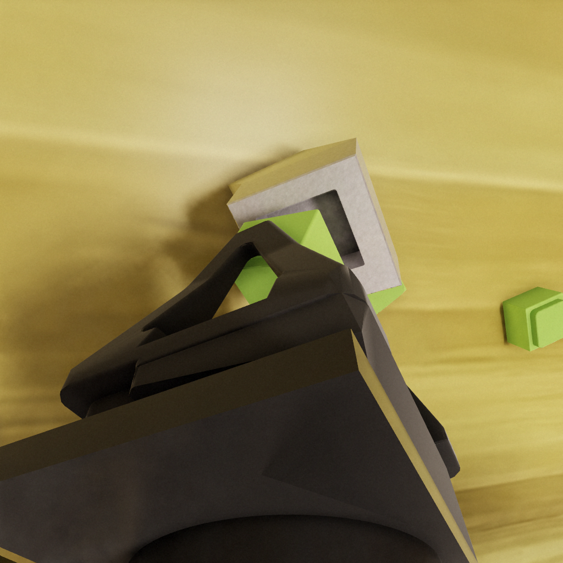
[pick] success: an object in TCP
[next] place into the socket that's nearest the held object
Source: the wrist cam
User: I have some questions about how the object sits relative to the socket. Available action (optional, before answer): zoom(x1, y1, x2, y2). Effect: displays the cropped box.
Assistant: zoom(190, 130, 430, 370)
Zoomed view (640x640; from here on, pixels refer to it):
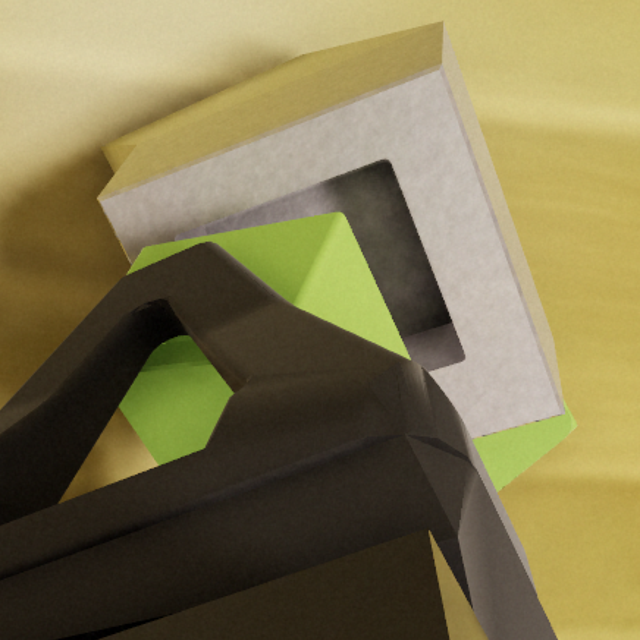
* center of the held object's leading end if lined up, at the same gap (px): [313, 331]
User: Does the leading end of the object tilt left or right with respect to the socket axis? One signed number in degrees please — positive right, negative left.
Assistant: 8
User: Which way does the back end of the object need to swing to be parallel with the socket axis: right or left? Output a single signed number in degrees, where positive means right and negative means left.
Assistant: 8
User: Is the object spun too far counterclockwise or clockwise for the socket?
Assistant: Clockwise
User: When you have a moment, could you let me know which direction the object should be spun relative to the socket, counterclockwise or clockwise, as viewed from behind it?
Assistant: Counterclockwise
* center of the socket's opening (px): [321, 298]
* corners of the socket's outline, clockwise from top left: [172, 236], [388, 156], [467, 360], [263, 421]
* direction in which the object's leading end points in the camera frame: [0.34, -0.70, 0.63]
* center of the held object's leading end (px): [284, 318]
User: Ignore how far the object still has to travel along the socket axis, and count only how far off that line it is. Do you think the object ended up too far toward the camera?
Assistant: Yes
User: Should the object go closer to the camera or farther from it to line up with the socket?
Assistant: Farther
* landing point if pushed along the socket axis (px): [293, 286]
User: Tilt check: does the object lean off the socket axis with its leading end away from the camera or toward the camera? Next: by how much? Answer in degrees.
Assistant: toward, 18 degrees
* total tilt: 20 degrees
